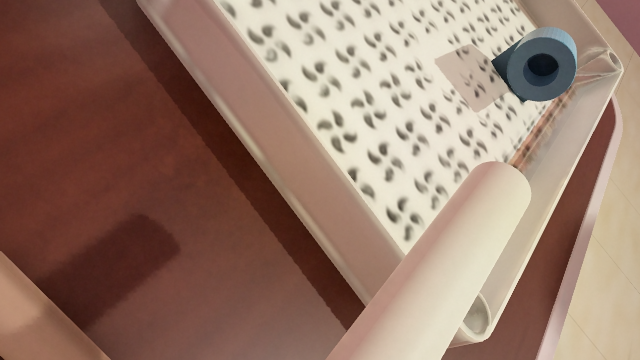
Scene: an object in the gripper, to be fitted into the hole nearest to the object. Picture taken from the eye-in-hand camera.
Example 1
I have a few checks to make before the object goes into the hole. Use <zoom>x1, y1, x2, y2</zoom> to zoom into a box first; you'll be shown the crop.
<zoom>280, 0, 640, 360</zoom>
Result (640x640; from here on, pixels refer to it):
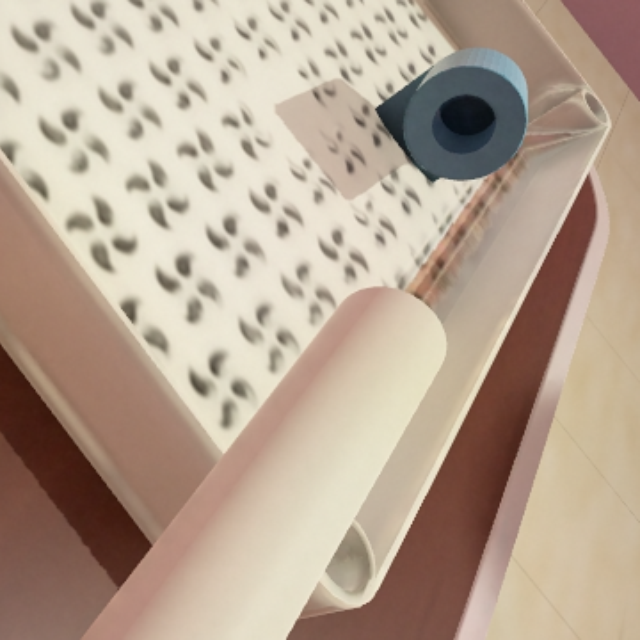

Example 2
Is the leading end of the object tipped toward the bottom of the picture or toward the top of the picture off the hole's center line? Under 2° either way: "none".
up

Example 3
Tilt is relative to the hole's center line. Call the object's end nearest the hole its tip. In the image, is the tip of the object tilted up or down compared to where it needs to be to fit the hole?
up

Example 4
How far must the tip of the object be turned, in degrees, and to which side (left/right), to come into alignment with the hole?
10 degrees, left

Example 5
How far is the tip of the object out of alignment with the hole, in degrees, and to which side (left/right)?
10 degrees, right

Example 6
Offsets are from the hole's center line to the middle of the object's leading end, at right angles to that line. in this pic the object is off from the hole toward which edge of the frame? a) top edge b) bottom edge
a

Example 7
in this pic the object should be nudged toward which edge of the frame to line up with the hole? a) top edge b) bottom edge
b
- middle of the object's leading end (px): [388, 336]
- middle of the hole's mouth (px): [463, 124]
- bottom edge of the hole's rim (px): [458, 154]
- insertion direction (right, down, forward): [0.41, -0.36, 0.84]
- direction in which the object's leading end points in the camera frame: [0.56, -0.49, 0.67]

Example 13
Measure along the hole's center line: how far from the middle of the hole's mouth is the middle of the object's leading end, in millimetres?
Hard to tell from nearly end-on: probably 155 to 186 mm. A side view would help.
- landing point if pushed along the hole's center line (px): [463, 114]
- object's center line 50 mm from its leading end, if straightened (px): [318, 540]
